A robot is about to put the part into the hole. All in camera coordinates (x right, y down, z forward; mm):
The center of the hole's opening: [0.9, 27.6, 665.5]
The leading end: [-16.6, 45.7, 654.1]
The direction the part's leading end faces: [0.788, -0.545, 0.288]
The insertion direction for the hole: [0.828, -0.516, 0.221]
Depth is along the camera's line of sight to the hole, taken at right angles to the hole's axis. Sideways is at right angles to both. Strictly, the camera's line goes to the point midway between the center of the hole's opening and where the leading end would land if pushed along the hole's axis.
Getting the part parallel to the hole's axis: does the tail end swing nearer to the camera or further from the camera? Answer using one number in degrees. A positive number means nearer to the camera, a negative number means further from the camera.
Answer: -4
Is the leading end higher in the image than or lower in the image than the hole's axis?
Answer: Lower
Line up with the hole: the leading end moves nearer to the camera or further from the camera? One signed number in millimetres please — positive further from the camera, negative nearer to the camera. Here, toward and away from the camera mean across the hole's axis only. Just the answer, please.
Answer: 5.5
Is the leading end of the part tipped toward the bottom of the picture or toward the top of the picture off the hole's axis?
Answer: Up
